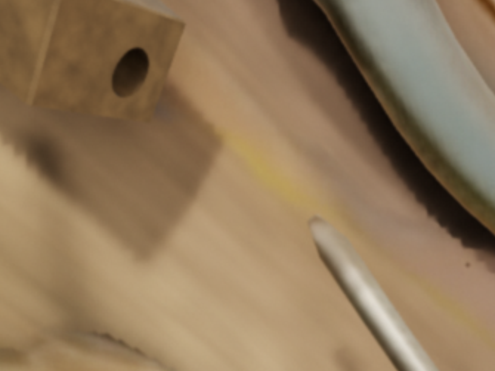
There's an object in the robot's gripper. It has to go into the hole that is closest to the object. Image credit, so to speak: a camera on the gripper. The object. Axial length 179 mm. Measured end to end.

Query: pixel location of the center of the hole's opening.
(130, 72)
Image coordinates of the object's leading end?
(312, 218)
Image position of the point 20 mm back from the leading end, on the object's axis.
(394, 339)
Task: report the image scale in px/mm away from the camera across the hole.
5.3
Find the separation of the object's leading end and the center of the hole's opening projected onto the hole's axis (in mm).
32.9 mm
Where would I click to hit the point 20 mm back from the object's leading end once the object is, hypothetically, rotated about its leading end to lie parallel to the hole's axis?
(426, 311)
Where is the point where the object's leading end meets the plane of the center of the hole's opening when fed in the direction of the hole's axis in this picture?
(123, 62)
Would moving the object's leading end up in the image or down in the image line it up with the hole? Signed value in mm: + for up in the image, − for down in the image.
-0.5
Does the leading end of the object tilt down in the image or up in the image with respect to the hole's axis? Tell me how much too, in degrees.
up, 16.1 degrees
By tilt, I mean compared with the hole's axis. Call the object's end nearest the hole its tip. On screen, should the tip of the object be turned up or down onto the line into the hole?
down
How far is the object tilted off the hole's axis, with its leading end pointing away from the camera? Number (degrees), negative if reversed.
+4.4
